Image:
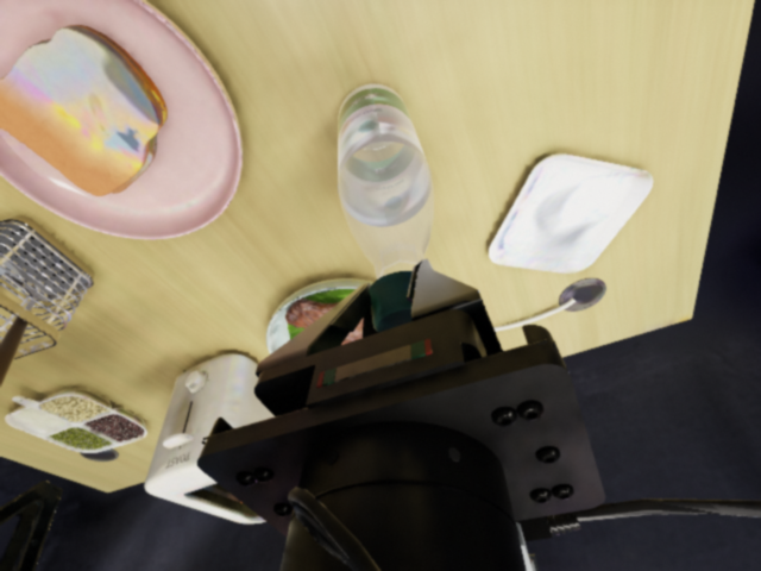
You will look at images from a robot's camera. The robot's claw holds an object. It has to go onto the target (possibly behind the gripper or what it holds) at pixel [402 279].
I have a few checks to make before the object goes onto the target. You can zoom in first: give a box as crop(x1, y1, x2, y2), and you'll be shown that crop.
crop(350, 220, 470, 340)
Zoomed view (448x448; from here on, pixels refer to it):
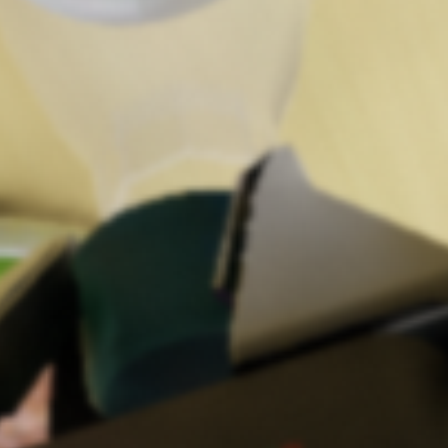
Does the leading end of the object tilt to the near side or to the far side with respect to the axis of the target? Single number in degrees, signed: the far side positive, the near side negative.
-11
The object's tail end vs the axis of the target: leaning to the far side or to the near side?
Far side
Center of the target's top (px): (196, 219)
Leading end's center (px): (192, 265)
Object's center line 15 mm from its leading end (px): (208, 365)
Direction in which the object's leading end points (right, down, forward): [-0.10, -0.81, 0.58]
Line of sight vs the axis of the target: 43°
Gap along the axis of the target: 8.4 mm
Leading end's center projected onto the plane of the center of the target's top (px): (184, 222)
